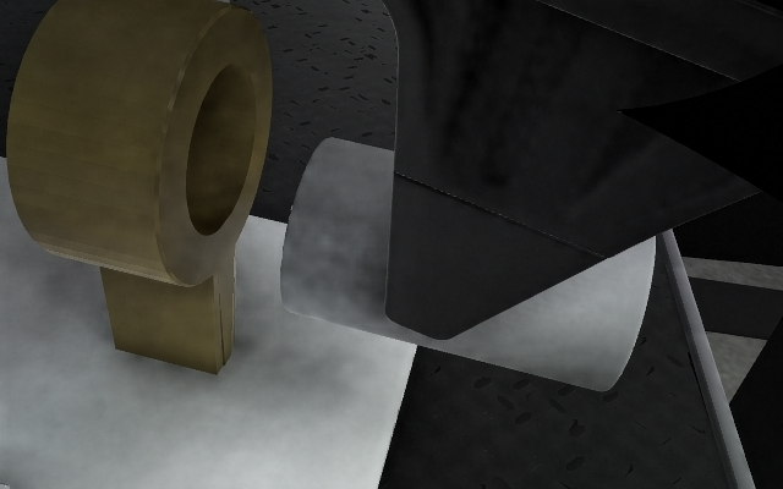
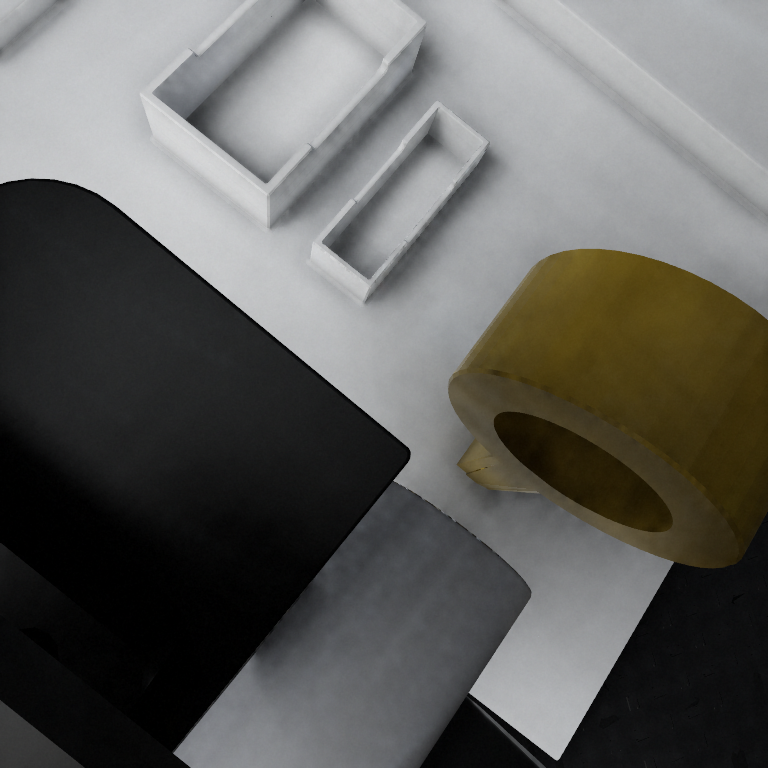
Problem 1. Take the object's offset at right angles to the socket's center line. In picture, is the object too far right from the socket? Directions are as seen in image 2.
No

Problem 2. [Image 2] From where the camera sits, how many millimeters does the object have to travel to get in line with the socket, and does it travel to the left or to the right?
11.8 mm, to the right

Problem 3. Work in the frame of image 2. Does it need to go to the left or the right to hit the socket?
right

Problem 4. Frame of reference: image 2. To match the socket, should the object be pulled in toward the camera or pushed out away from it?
Pulled in

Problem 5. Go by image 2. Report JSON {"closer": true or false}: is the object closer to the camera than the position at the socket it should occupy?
{"closer": false}

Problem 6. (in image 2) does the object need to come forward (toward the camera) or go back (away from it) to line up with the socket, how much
forward, 1.2 mm
